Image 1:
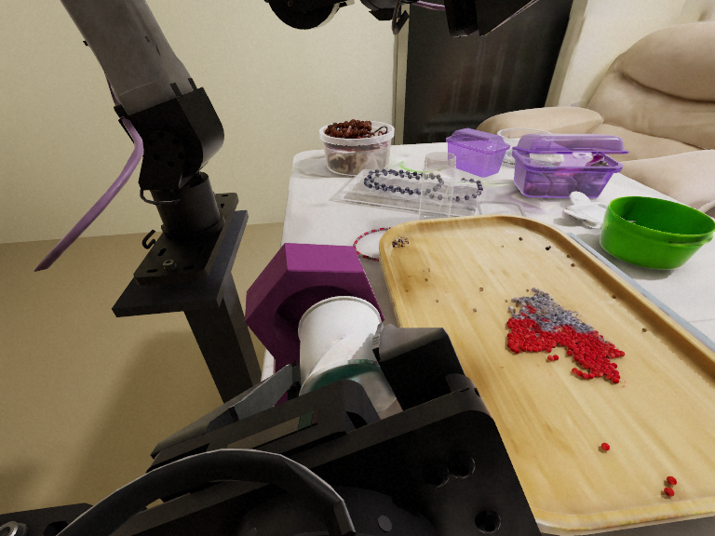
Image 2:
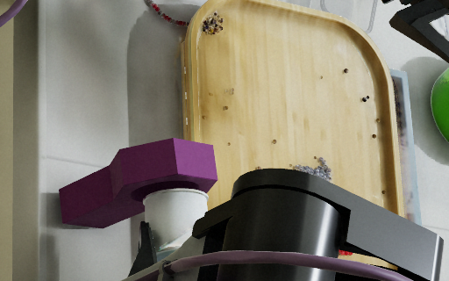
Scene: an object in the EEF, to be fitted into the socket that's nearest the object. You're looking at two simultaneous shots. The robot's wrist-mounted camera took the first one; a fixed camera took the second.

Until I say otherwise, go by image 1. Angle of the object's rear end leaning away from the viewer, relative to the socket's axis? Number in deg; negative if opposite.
+1
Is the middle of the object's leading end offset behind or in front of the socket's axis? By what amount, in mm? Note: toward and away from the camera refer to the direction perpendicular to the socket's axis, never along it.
Behind, 5.5 mm
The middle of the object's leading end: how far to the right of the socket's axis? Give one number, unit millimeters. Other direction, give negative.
+11.2
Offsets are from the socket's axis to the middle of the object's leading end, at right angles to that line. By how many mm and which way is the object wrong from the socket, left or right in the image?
11.2 mm right
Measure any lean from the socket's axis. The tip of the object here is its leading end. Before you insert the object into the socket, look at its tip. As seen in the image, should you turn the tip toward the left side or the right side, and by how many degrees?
The left side, 4 degrees
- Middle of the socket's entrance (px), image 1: [318, 321]
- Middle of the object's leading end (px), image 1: [340, 327]
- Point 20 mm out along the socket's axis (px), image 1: [323, 347]
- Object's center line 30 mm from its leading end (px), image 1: [346, 369]
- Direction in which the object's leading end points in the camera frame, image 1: [-0.15, -0.58, 0.80]
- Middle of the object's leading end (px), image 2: [175, 198]
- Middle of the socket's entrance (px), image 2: [164, 191]
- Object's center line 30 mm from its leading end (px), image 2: [177, 237]
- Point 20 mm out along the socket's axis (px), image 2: [168, 217]
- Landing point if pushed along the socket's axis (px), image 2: [174, 194]
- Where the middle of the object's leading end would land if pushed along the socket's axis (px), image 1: [339, 323]
